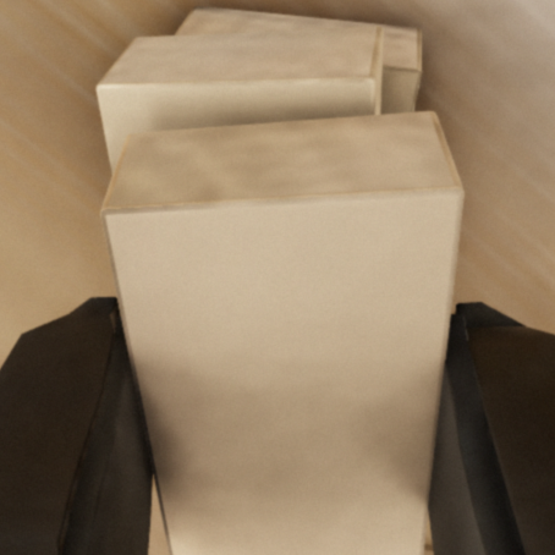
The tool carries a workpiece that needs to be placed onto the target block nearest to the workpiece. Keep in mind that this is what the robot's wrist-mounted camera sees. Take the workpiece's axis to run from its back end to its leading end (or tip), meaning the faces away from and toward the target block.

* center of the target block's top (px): (247, 314)
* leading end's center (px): (286, 357)
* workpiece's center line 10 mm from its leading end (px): (286, 417)
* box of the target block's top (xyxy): [91, 74, 378, 488]
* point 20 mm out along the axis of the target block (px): (214, 430)
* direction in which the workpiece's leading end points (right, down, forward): [0.12, -0.61, 0.78]
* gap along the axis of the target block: 5.5 mm
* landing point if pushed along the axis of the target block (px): (292, 328)
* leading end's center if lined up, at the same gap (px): (239, 343)
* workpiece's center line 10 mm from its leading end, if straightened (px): (273, 417)
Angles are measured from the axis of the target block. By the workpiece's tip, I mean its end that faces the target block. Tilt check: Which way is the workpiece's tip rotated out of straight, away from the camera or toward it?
The tip is rotated 2° away from the camera.
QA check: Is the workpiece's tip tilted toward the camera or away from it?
The tip is tilted 2° away from the camera.
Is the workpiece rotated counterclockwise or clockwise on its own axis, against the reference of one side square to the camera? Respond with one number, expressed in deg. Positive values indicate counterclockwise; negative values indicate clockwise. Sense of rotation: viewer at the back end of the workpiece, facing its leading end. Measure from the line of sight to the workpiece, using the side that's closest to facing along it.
+2
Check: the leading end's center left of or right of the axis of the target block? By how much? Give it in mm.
right, 5.8 mm
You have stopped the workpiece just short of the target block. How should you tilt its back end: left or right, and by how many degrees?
Left, 8°
